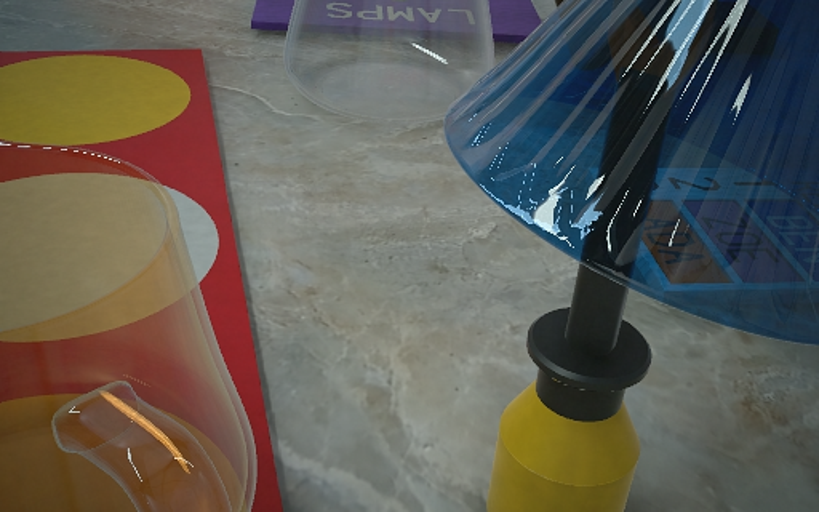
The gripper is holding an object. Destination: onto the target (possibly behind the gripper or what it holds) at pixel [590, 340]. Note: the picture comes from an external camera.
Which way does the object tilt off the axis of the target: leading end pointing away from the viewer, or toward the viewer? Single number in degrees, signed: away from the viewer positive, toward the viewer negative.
-7
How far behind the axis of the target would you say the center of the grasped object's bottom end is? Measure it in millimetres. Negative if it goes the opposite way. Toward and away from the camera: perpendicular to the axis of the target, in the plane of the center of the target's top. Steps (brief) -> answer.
Leading end at (667, 201), target at (590, 340)
Gap along the axis ≈ 42.4 mm
Pushed straight on, it lands at (626, 365)
Its miss has a component of 14.6 px toward the viewer
Scale that way ≈ 2.57 px/mm
Offset = 14.6 / 2.57 = 5.7 mm
=> -5.7
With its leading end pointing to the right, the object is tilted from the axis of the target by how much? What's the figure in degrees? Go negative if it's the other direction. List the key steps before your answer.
Leading end at (667, 201)
30 mm back along its center line: (736, 63)
If it were straight, that would be at (703, 59)
The difference has a component of 34.6 px to the right
At about 5.56 px/mm, that's 34.6 / 5.56 = 6.2 mm
Its upper end leans asin(6.2 / 30) = 12° that way, so its leading end points to the left
=> -12
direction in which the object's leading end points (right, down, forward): [-0.31, 0.83, 0.46]
